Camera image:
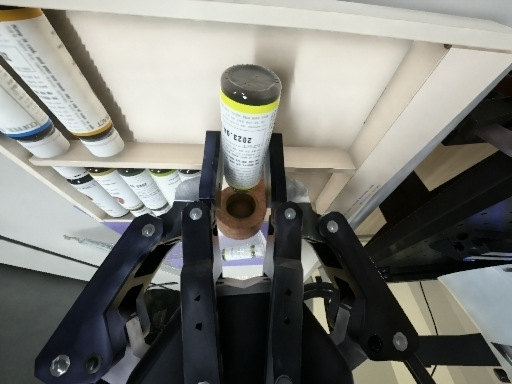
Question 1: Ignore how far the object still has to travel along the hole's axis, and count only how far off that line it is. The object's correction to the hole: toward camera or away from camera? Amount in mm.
Away from camera, 3.8 mm.
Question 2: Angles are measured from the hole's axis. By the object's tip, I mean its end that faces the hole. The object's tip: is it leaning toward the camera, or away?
away
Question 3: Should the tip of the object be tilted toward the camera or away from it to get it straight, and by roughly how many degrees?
Toward the camera, 4.1°
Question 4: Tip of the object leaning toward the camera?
No
